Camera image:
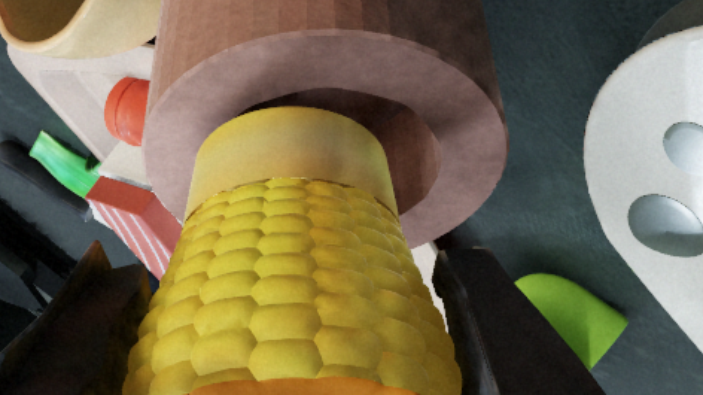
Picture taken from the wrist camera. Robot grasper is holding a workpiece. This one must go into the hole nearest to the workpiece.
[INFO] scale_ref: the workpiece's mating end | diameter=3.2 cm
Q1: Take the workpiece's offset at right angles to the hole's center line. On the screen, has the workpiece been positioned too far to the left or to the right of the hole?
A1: It has been positioned too far to the left.
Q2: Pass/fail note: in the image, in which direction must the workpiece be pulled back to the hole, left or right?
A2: Right
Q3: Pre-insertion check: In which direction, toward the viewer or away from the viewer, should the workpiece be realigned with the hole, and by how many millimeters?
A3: Away from the viewer, 4.4 mm
